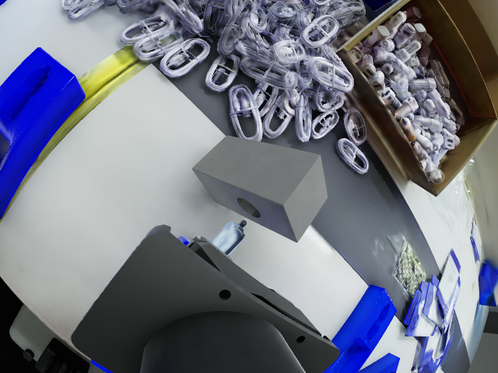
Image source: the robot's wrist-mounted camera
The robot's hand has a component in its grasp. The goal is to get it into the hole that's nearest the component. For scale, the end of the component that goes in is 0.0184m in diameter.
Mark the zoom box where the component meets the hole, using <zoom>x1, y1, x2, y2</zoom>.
<zoom>200, 180, 300, 280</zoom>
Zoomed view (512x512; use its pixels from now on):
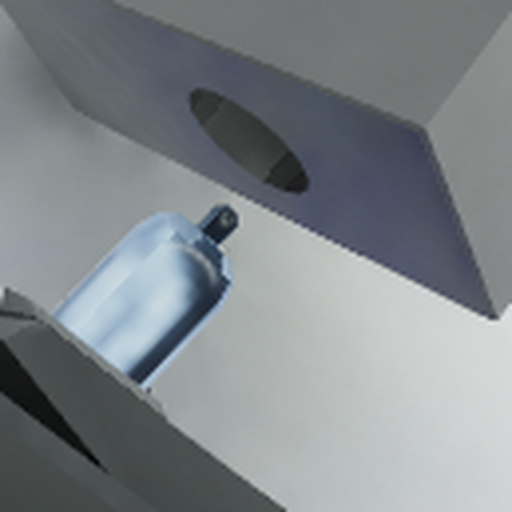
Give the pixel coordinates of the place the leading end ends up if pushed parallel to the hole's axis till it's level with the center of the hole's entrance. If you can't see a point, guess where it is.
[273, 160]
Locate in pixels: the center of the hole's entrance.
[247, 142]
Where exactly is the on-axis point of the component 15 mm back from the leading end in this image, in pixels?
[166, 280]
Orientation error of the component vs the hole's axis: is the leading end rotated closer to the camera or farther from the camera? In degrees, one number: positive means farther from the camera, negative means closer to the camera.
-13
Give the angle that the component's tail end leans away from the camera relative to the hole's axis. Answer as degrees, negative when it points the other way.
13
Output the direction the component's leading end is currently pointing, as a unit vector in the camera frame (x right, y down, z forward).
[0.69, -0.71, 0.15]
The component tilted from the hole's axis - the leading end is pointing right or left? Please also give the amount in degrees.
4 degrees right
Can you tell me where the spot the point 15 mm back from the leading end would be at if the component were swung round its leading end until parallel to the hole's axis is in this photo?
[172, 283]
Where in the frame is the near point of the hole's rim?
[263, 122]
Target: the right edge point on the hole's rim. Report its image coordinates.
[306, 192]
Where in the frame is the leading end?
[233, 209]
